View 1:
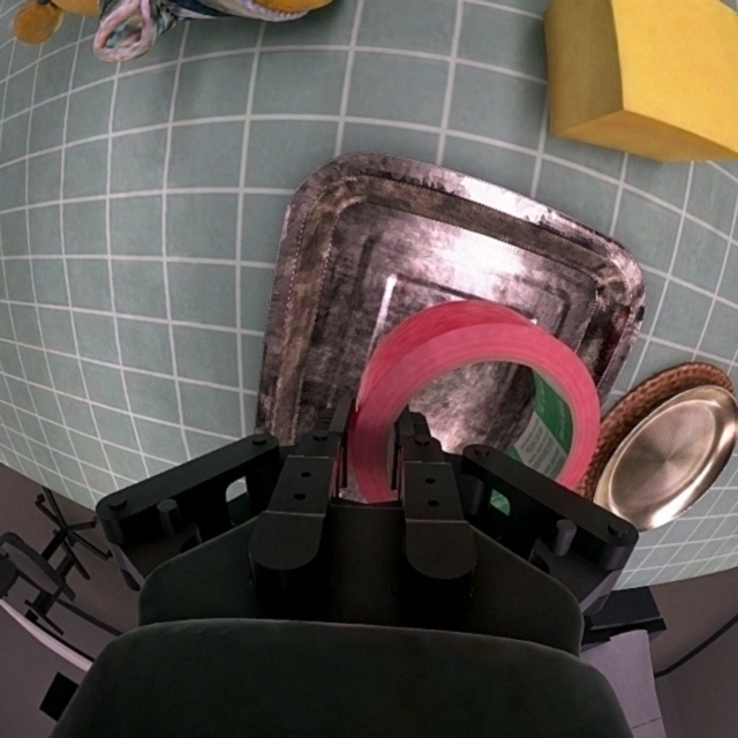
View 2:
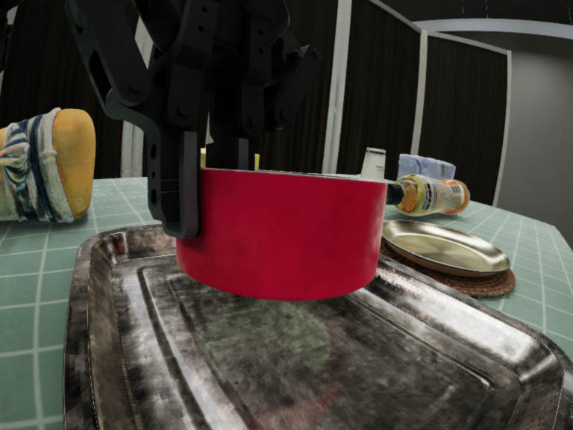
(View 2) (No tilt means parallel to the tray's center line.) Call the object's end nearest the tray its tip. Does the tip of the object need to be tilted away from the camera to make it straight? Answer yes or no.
yes

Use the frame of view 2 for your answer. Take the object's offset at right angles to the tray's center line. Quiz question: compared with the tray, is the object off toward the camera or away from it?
Away from it

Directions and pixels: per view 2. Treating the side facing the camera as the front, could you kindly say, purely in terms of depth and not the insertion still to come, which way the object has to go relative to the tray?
Toward the front

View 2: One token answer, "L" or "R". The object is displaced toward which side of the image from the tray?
L

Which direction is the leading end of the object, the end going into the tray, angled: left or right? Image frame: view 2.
right
